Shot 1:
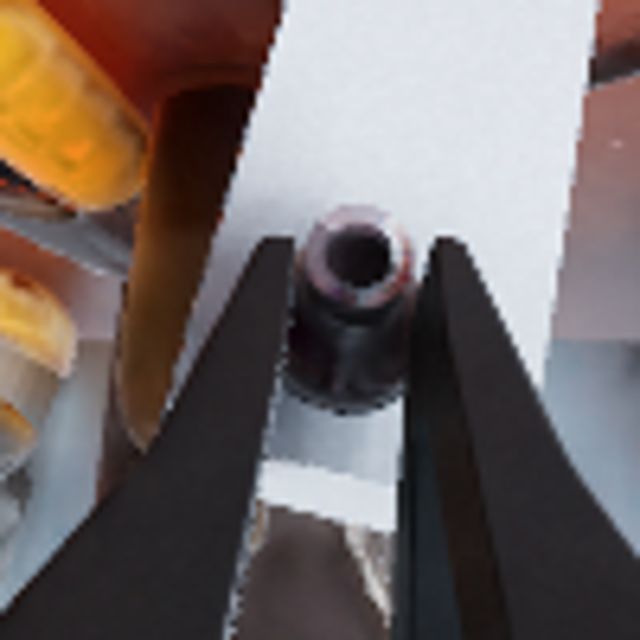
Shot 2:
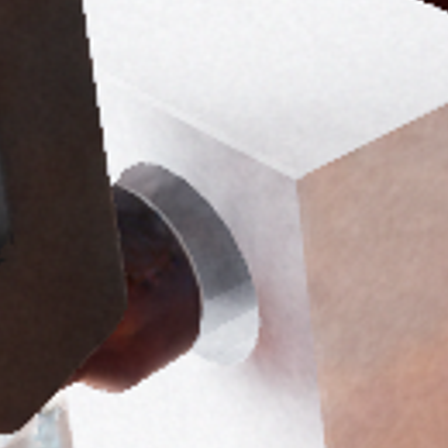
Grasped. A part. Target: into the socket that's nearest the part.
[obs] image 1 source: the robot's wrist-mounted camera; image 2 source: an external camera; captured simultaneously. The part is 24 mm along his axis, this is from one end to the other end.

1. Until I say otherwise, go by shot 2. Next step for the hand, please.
Move the part 1.5 mm toward the bottom of the picture and 1.0 mm further from the camera. Then guide it straight in.
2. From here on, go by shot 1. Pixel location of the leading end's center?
(344, 336)
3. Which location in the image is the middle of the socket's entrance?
(345, 328)
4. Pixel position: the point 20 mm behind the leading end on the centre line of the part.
(361, 272)
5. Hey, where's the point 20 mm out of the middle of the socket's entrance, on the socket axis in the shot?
(361, 271)
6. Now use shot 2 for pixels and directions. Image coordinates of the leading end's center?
(150, 260)
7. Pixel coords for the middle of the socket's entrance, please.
(183, 263)
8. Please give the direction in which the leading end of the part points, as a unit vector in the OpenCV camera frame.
[0.80, -0.41, 0.44]
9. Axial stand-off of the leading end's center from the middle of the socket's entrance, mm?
3.2 mm
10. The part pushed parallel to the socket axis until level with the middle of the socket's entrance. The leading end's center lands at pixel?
(180, 244)
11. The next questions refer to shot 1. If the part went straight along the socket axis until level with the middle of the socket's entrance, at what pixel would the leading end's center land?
(342, 344)
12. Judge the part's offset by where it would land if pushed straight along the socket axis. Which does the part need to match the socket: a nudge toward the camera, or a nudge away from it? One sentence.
It needs a nudge away from the camera.
